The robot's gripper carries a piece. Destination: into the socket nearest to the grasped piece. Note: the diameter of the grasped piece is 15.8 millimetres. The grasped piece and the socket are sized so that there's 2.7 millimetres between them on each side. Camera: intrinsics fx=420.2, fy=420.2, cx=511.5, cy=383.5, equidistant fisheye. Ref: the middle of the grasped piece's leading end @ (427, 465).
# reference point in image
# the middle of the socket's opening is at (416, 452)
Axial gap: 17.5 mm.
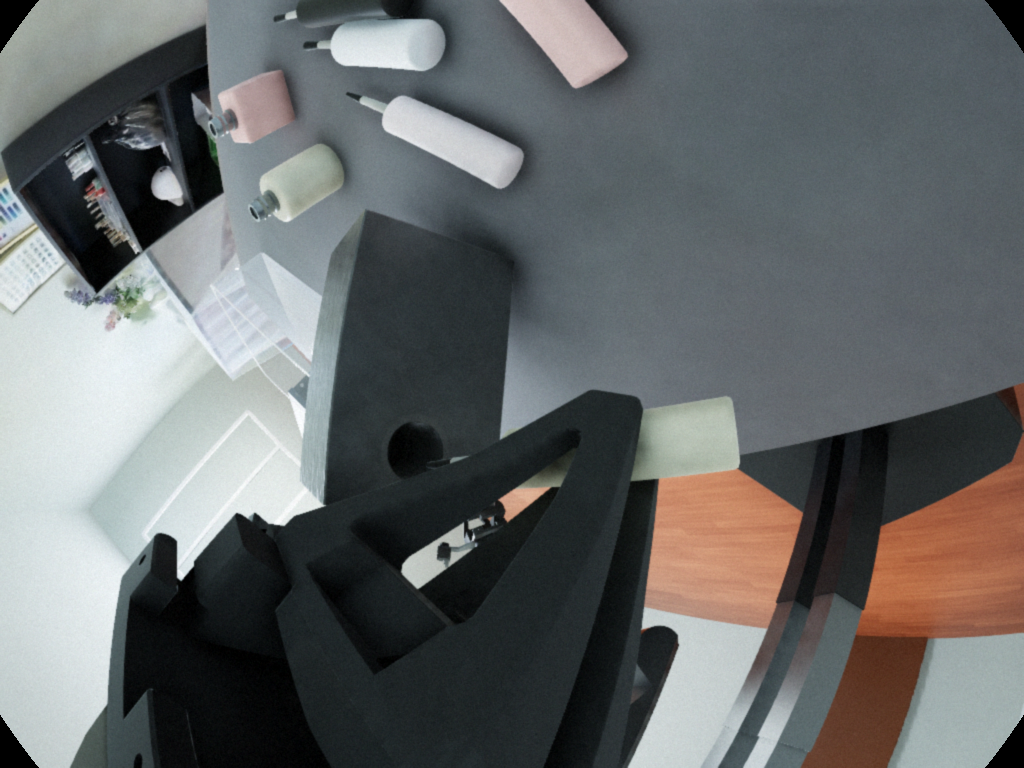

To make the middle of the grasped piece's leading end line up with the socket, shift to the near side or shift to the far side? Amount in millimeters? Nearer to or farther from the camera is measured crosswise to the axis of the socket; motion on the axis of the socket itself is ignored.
3 mm to the far side
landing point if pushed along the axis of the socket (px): (405, 459)

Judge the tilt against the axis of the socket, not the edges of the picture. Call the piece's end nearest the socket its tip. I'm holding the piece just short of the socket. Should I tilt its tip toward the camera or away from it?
Away from the camera.

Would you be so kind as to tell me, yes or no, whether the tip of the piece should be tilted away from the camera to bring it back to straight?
Yes

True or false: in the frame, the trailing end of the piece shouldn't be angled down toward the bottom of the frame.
False

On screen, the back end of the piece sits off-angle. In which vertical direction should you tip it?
Down
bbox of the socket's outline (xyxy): [387, 421, 443, 482]
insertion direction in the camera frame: [-0.61, 0.05, 0.79]
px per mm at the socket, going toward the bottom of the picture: 2.9
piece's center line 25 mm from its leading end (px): (496, 460)
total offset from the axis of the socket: 5 mm
